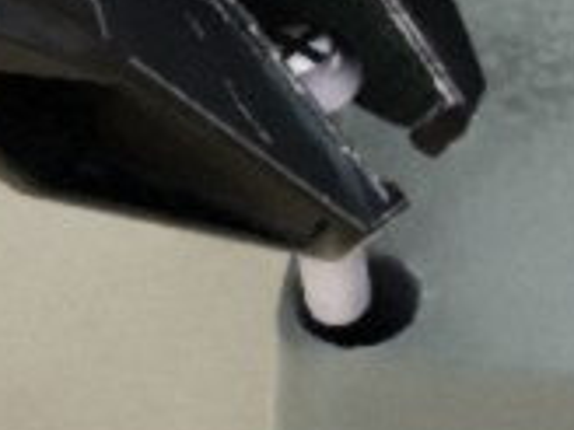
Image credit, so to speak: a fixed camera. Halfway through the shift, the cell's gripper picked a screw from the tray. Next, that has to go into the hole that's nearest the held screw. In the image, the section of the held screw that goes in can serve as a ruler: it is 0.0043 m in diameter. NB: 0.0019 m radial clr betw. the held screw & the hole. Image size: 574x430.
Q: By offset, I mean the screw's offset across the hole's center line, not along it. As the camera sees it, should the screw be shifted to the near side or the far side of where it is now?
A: the far side
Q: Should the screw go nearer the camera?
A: No
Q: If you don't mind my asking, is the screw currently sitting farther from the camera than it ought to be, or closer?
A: closer
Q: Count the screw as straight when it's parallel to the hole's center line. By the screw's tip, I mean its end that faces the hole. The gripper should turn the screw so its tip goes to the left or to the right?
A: So the tip goes to the left.
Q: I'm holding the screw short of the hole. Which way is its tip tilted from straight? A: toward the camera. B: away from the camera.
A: A
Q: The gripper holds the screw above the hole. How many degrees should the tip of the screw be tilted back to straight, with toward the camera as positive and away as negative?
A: -4°
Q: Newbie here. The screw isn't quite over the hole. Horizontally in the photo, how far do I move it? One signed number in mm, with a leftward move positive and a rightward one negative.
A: -1.1 mm
